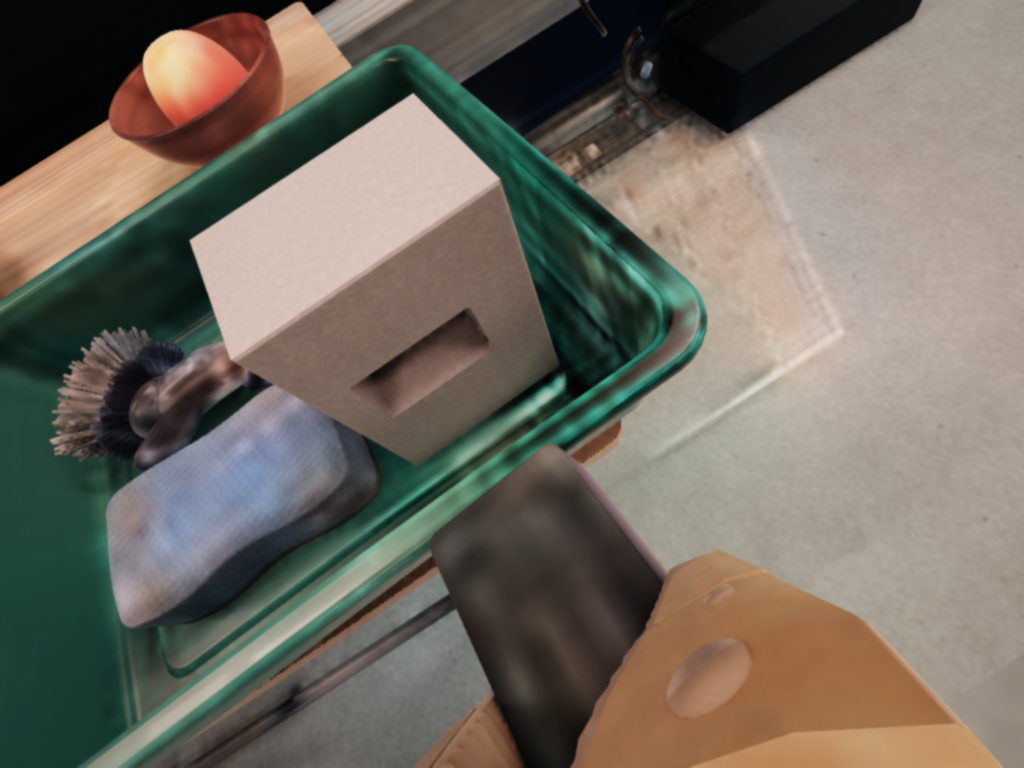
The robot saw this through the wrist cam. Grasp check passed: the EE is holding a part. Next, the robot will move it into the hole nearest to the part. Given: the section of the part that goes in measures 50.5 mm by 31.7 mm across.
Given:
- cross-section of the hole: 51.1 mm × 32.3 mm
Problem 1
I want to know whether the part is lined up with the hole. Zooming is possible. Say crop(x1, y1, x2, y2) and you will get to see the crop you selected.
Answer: crop(190, 100, 800, 710)
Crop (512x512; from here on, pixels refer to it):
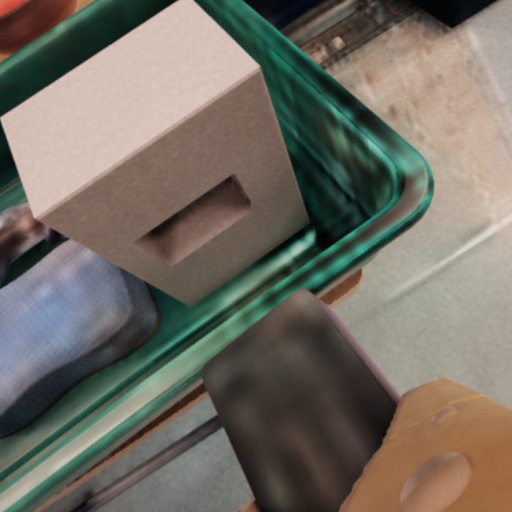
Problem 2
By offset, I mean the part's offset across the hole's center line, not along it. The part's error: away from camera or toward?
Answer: Away from the camera.
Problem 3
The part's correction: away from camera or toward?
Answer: Toward the camera.
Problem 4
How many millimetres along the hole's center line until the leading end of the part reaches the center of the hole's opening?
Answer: 59.6 mm
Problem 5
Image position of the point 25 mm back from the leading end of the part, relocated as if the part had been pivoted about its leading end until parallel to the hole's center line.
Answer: (304, 392)
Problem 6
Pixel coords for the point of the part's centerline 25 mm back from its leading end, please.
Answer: (301, 392)
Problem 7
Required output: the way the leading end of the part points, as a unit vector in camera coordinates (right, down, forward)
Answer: [-0.48, -0.67, 0.57]
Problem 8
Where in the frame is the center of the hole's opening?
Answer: (199, 224)
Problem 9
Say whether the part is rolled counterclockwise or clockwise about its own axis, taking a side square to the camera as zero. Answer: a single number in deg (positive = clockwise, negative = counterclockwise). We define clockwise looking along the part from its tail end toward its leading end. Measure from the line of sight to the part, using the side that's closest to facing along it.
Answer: -15.9
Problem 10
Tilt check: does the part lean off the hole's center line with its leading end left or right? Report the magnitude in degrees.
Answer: 1.4 deg right
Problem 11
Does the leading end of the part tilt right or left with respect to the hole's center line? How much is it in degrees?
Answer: 1.4 deg right
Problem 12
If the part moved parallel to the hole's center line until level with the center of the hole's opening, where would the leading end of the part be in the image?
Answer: (200, 227)
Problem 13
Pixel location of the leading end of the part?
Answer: (267, 334)
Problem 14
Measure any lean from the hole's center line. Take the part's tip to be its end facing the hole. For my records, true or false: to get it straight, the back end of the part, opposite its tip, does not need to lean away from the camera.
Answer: False
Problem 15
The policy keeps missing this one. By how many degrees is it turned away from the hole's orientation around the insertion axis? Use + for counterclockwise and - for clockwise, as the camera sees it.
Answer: 9.2°
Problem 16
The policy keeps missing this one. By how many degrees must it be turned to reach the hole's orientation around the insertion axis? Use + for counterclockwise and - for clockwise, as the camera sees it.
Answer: -9.2°
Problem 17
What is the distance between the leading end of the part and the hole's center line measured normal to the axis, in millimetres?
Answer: 2.5
